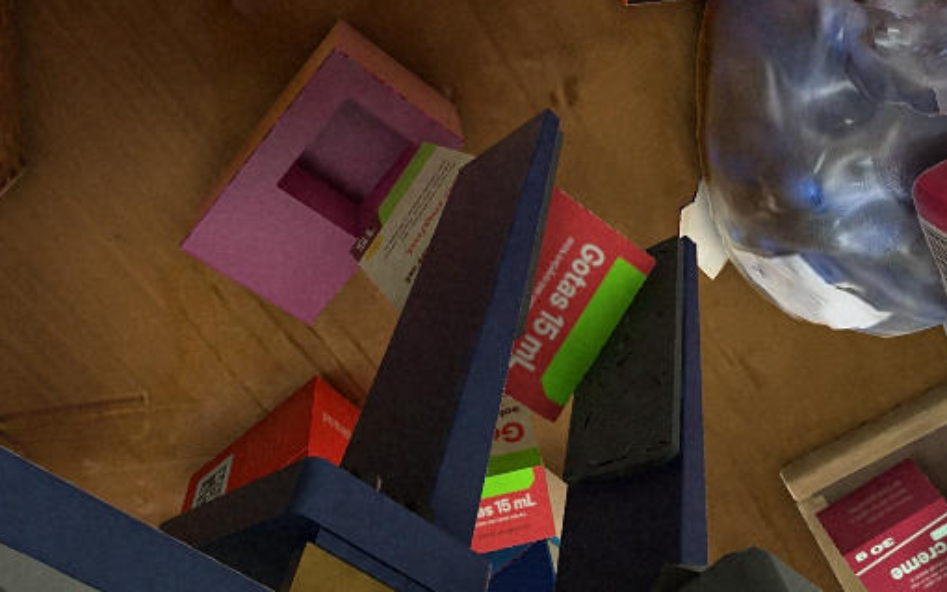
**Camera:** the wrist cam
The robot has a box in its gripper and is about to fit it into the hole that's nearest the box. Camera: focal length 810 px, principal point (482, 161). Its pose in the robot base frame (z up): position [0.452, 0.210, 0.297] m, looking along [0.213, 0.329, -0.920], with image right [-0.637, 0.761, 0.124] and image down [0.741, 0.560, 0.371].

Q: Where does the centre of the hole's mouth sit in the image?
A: (352, 169)
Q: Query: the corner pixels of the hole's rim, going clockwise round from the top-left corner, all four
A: (347, 95), (428, 153), (357, 238), (275, 185)
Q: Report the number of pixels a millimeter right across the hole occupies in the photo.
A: 3.0
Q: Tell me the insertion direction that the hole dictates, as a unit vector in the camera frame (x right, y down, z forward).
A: [-0.12, -0.37, 0.92]
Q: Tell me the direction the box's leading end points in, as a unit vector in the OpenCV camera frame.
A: [-0.32, -0.10, 0.94]
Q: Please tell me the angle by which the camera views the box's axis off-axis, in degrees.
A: 18°
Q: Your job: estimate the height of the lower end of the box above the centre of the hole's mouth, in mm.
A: 37.6 mm
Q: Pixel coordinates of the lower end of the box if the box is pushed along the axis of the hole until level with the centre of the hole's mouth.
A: (423, 176)
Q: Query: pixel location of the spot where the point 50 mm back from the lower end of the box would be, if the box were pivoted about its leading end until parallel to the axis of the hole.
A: (444, 317)
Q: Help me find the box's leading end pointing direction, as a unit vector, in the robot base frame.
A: [0.33, 0.01, -0.94]
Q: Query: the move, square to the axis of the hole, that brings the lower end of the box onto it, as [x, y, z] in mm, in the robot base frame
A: [12.4, -20.8, 0.0]
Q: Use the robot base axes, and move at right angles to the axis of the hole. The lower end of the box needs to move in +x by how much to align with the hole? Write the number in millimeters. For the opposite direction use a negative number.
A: +12.4
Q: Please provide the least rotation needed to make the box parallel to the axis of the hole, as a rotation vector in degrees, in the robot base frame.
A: [-1, 20, 0]
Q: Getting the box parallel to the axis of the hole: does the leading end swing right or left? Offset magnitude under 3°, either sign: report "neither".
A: right
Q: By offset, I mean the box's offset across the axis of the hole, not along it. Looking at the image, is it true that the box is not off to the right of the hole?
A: No
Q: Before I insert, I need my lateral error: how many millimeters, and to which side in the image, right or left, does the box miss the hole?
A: 23.9 mm, right
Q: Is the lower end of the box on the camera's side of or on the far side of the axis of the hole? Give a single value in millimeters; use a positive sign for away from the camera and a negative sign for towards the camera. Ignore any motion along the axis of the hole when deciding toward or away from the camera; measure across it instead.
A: +3.8
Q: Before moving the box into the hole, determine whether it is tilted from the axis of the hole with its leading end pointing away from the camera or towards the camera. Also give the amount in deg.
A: away, 16°
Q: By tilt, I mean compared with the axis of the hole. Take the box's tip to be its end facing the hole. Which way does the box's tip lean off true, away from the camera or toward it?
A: Away
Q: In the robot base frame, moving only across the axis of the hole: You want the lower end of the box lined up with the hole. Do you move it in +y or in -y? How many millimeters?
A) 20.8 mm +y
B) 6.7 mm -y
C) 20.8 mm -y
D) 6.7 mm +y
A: C
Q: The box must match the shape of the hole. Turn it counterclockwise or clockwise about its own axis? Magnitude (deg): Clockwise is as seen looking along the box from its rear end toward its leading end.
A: clockwise, 1°
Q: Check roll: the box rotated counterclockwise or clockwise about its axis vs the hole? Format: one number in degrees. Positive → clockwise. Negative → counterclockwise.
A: -1
